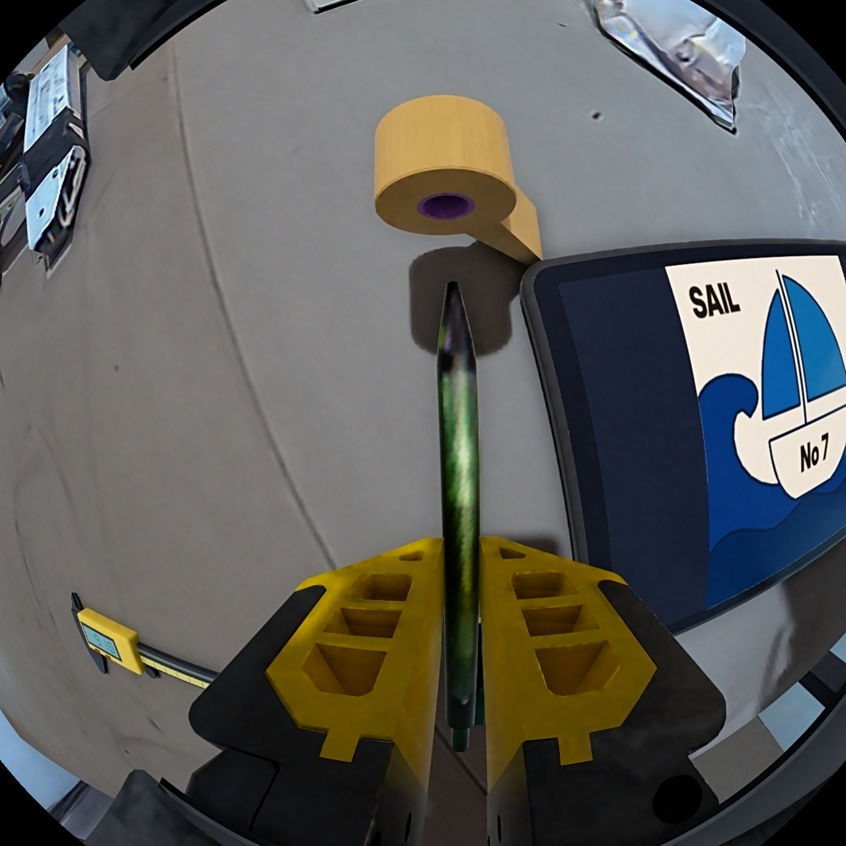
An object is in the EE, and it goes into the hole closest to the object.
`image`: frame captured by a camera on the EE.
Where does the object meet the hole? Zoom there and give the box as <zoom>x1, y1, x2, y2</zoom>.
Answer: <zoom>250, 120, 570, 440</zoom>
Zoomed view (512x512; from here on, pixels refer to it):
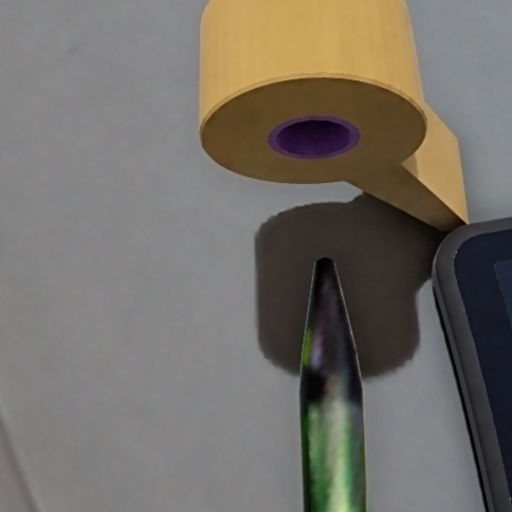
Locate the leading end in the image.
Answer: [324, 255]
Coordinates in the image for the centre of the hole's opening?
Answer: [314, 138]
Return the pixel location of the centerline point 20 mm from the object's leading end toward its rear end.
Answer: [330, 384]
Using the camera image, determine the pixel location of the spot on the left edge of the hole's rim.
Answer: [275, 141]
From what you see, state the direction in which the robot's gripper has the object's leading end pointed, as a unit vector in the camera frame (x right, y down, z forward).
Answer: [-0.04, -1.00, -0.06]
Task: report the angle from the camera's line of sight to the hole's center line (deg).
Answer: 60.6
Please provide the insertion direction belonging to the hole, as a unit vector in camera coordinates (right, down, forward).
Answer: [-0.04, -1.00, -0.06]
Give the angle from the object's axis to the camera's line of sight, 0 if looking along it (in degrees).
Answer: 71.8
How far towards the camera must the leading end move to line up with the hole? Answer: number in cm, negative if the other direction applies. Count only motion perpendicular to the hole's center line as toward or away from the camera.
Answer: 0.31
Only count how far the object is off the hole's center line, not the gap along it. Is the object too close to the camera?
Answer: No.
